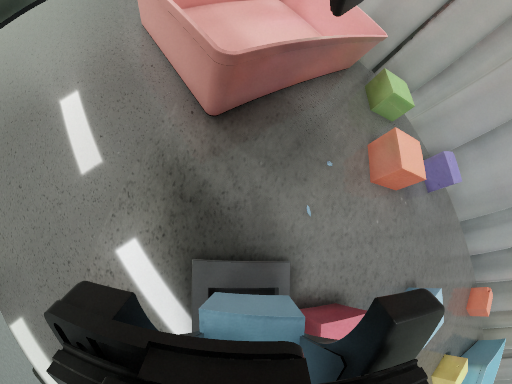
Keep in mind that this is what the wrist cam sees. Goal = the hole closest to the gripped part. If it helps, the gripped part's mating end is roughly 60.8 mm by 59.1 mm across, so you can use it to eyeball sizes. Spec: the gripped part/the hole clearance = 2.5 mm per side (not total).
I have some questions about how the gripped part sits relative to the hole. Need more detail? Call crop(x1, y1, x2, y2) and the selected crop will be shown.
crop(180, 254, 310, 384)
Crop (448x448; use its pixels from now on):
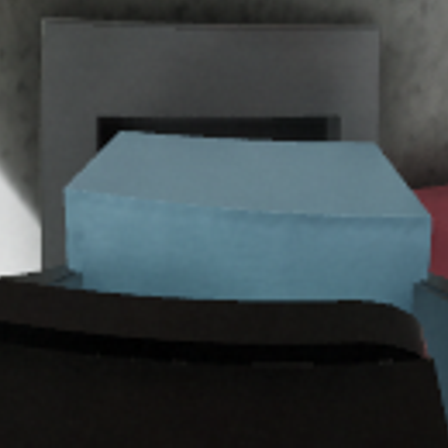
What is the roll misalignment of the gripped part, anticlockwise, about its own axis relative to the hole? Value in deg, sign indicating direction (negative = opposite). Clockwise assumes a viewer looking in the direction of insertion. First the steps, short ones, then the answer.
Across its leading end, its midline runs from (118, 244) to (369, 253)
Matched to the hole, that would run from (118, 246) to (369, 251)
So it's rolled about 1° clockwise
=> -1
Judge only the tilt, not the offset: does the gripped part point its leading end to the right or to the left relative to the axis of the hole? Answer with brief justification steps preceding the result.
Leading end at (243, 252)
30 mm back along its center line: (242, 297)
If it were straight, that would be at (283, 296)
The difference has a component of 40.2 px to the left
At about 4.75 px/mm, that's 40.2 / 4.75 = 8.5 mm
Its rear end leans asin(8.5 / 30) = 16° that way, so its leading end points to the right
=> Right
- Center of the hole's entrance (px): (221, 231)
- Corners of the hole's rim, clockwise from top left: (97, 115), (340, 112), (334, 323), (98, 342)
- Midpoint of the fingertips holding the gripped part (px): (239, 275)
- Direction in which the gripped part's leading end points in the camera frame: [-0.01, 0.27, 0.96]
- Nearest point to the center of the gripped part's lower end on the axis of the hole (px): (241, 254)
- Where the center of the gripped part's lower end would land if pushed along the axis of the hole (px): (223, 230)
